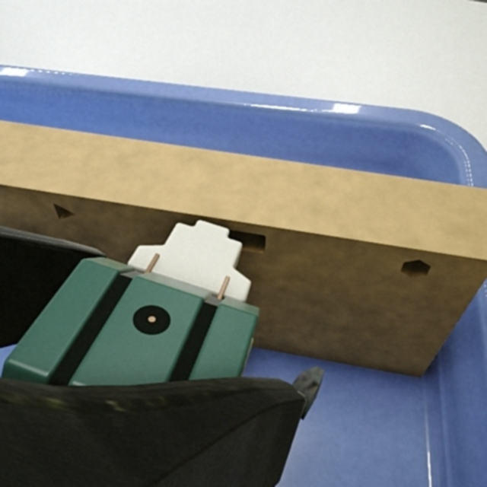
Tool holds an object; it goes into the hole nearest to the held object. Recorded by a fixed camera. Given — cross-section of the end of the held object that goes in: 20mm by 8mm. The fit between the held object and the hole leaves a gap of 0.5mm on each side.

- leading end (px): (212, 233)
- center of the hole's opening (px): (232, 239)
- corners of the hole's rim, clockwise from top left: (198, 224), (265, 235), (264, 253), (200, 243)
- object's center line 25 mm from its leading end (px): (184, 290)
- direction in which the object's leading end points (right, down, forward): [0.25, -0.61, 0.75]
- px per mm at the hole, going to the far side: 2.0
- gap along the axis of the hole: 4.5 mm
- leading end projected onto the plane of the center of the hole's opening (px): (215, 222)
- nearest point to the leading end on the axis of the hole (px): (229, 250)
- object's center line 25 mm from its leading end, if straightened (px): (190, 303)

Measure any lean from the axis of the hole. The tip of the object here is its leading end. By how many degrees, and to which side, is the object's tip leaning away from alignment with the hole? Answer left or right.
6 degrees, right

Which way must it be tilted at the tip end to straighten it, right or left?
left

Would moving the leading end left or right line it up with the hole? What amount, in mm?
6.3 mm right

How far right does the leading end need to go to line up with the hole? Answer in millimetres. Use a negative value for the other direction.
6.3

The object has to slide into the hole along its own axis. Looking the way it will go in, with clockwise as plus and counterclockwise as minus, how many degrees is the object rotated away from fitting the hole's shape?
+8°

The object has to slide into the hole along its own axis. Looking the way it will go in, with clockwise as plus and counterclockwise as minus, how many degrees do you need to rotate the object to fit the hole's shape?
-8°

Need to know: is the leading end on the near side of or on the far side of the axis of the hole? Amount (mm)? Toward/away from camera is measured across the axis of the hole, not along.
5.8 mm to the near side

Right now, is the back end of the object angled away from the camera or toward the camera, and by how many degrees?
Toward the camera, 11 degrees

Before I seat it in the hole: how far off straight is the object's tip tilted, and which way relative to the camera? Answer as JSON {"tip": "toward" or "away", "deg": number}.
{"tip": "away", "deg": 11}

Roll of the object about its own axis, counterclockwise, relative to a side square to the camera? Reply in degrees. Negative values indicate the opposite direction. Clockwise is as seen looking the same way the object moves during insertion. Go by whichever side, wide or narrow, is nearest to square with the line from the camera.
11
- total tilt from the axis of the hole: 12 deg
